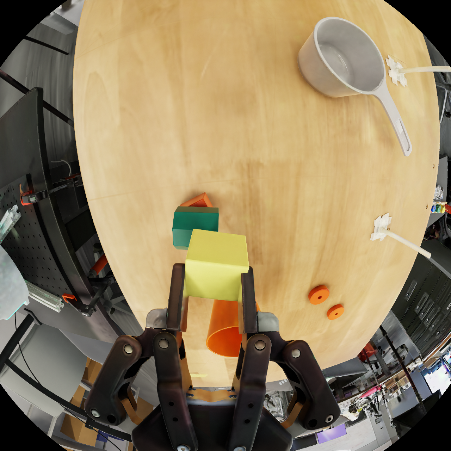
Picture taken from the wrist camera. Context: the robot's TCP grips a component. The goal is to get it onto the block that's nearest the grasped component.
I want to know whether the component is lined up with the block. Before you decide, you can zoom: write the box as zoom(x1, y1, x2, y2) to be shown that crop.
zoom(140, 170, 280, 310)
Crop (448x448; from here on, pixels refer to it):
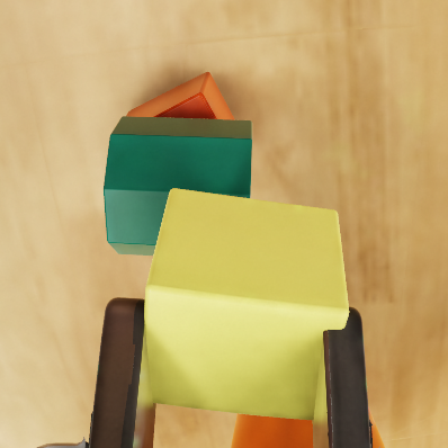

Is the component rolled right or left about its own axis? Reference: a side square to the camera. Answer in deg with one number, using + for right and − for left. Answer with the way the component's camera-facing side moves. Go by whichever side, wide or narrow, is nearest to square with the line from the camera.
6
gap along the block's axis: 28 mm

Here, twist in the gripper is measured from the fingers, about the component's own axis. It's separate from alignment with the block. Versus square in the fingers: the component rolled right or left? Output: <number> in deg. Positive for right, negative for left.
7
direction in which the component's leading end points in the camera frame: [-0.02, -0.43, 0.90]

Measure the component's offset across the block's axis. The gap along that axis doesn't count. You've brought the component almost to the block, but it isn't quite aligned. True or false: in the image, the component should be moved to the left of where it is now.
True
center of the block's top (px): [176, 220]
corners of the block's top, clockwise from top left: [102, 186], [251, 194], [248, 252], [106, 244]

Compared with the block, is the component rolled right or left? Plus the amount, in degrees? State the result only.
right, 5 degrees

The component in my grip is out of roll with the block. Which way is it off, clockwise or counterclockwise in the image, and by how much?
Clockwise, by 5°.
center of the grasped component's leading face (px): [244, 259]
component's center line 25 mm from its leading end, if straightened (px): [243, 333]
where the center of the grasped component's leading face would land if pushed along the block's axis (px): [246, 200]
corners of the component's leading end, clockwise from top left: [170, 185], [338, 208], [309, 322], [160, 304]
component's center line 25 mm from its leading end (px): [241, 336]
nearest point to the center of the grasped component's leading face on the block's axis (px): [162, 280]

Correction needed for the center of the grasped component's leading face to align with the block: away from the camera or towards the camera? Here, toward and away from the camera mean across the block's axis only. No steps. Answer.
away

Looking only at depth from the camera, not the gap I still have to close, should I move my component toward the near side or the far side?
Toward the far side.

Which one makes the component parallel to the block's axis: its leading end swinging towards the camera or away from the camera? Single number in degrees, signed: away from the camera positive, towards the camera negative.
2

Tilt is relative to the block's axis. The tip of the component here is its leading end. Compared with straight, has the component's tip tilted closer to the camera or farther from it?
Closer to the camera.
